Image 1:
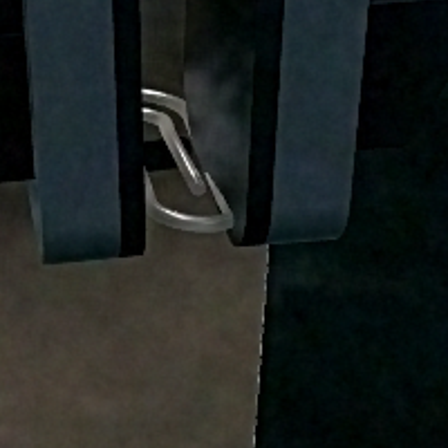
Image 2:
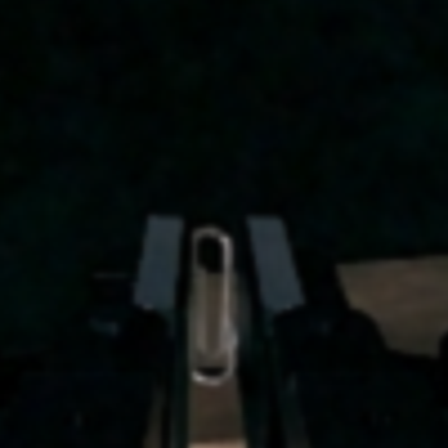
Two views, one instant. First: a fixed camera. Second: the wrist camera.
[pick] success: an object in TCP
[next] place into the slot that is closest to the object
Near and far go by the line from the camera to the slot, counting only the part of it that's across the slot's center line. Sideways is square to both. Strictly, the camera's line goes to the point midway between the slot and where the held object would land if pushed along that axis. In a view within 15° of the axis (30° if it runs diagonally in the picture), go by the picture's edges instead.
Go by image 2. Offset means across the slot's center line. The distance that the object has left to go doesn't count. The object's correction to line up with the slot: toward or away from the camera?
Away
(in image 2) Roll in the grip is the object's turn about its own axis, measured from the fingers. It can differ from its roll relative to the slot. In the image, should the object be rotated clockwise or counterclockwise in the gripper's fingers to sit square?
counterclockwise
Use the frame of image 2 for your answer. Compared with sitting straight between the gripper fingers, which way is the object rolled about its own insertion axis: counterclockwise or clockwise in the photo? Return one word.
clockwise
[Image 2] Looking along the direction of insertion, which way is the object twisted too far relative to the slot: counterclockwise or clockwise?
clockwise
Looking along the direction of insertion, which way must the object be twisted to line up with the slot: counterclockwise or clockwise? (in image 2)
counterclockwise
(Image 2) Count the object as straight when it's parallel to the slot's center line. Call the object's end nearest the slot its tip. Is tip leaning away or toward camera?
away
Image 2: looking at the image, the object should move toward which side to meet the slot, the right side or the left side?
the right side
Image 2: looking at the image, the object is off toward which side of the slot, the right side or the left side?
the left side
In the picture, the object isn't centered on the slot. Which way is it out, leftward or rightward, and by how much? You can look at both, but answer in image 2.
Leftward, 0.8 mm
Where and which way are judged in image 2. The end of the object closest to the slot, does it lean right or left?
It leans left.
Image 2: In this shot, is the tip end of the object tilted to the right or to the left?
It's tilted to the left.
